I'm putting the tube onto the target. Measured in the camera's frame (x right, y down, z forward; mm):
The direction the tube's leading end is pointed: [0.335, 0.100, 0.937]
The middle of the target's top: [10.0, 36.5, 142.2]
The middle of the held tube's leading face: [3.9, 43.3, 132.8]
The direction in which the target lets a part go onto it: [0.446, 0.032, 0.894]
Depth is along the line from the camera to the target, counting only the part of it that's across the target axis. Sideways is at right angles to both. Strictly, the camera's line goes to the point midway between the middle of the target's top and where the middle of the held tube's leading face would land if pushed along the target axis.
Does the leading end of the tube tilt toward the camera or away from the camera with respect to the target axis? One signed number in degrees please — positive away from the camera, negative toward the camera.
+8
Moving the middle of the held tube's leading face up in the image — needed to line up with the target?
Yes
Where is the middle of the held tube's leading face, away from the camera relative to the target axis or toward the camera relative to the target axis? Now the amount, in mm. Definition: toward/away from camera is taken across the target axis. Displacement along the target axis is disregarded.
Away, 5 mm
